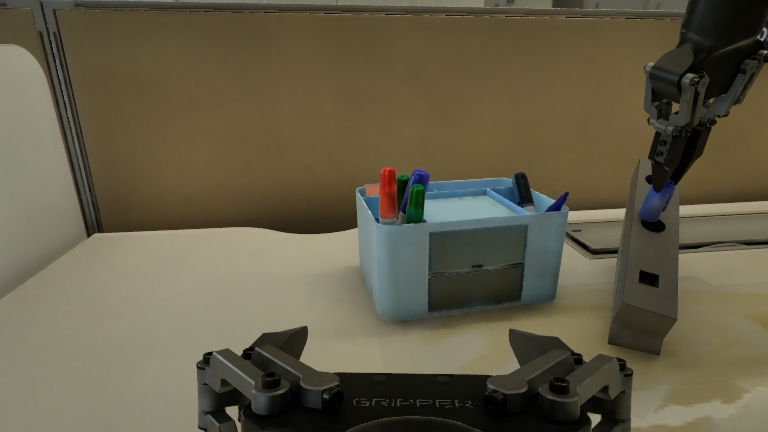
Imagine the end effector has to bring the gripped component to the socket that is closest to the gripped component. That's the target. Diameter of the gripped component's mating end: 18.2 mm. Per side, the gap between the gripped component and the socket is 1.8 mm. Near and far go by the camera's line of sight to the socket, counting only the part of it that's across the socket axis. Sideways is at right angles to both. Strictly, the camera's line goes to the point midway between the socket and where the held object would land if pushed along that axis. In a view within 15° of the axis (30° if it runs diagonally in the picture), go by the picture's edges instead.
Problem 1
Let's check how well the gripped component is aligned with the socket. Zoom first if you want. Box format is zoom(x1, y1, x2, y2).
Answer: zoom(590, 150, 690, 250)
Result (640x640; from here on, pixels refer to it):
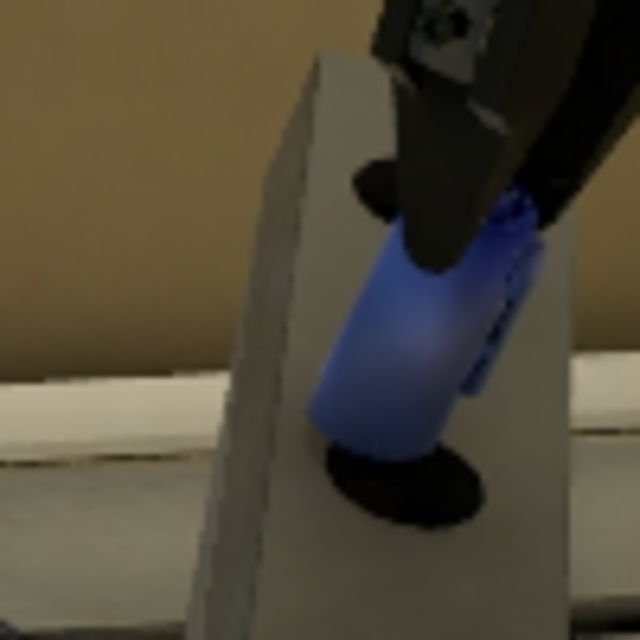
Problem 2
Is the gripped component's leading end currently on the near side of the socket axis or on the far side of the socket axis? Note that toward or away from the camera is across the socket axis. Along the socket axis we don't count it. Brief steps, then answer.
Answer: Leading end at [371, 422], socket at [403, 476]
Gap along the axis ≈ 2.5 mm
Pushed straight in, it lands at [365, 434]
Its miss has a component of 27.0 px to the far side
Scale that way ≈ 4.24 px/mm
Offset = 27.0 / 4.24 = 6.4 mm
Answer: Far side
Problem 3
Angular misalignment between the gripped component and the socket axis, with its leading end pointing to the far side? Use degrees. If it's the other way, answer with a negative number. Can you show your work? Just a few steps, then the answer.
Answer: Leading end at [371, 422]
20 mm back along its center line: [420, 323]
If it were straight, that would be at [420, 324]
The difference has a component of 1.6 px to the far side
At about 4.18 px/mm, that's 1.6 / 4.18 = 0.4 mm
Its back end leans asin(0.4 / 20) = 1° that way, so its leading end points to the near side
Answer: -1
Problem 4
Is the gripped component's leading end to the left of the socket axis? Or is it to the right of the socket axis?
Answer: Left
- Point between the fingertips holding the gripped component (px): [460, 249]
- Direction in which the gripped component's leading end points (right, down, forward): [0.05, 0.73, 0.68]
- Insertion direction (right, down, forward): [0.06, 0.72, 0.69]
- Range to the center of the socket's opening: 49.3 cm
